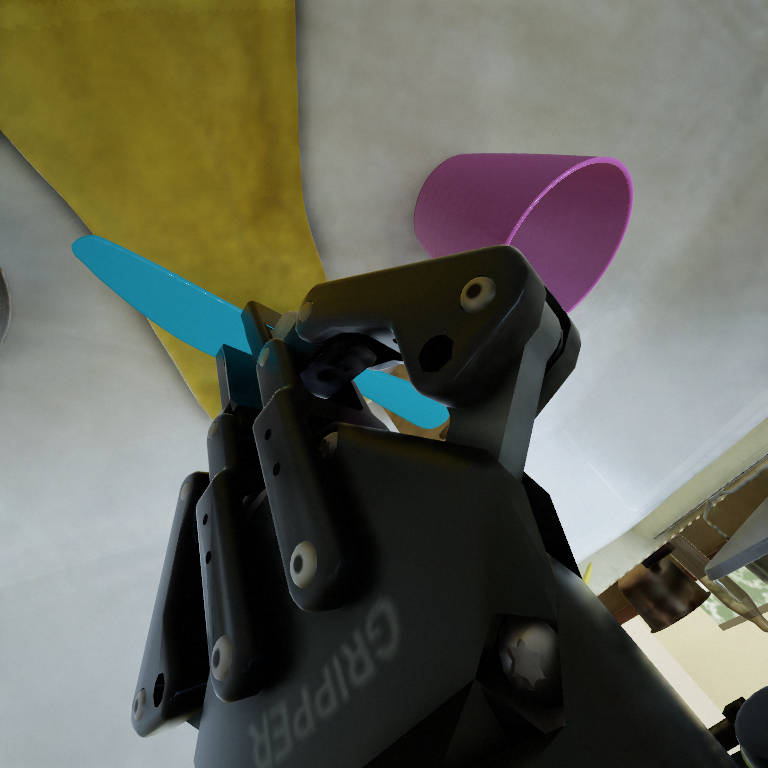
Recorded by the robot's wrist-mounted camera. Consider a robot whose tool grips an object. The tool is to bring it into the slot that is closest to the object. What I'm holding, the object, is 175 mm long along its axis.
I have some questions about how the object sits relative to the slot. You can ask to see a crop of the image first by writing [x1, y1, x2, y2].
[340, 330, 540, 530]
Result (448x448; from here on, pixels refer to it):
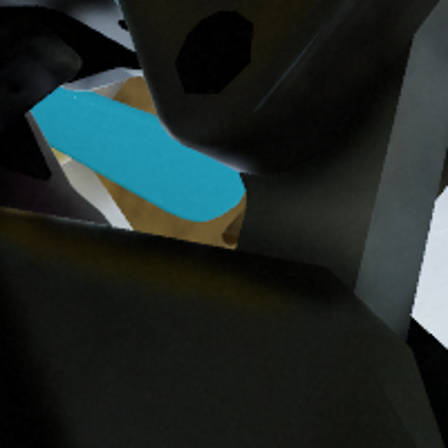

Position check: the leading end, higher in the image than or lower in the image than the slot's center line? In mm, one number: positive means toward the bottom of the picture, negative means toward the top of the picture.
-3

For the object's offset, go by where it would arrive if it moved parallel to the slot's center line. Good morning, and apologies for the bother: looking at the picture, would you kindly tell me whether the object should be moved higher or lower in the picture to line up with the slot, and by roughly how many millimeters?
Lower, by 3 mm

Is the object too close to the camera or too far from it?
Too close

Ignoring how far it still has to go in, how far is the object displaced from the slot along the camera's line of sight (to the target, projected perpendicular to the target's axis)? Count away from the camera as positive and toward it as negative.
-5 mm

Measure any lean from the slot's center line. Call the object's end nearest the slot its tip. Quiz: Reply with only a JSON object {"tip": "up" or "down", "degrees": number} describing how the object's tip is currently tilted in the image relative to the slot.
{"tip": "down", "degrees": 6}

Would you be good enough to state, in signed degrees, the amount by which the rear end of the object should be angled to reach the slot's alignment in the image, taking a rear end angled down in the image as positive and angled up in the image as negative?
+6°

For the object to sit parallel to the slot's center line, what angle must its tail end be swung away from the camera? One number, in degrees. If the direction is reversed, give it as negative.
-7

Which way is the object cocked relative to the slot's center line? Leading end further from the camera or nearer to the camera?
Nearer

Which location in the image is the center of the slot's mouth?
x=252, y=214

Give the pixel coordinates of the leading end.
x=235, y=197

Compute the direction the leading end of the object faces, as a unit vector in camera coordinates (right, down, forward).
[0.72, 0.34, 0.60]

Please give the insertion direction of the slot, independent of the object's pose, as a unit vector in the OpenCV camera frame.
[0.68, 0.23, 0.70]

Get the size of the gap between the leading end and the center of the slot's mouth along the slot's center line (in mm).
19

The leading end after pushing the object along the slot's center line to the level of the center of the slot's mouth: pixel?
x=271, y=207

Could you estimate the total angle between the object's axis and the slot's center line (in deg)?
9
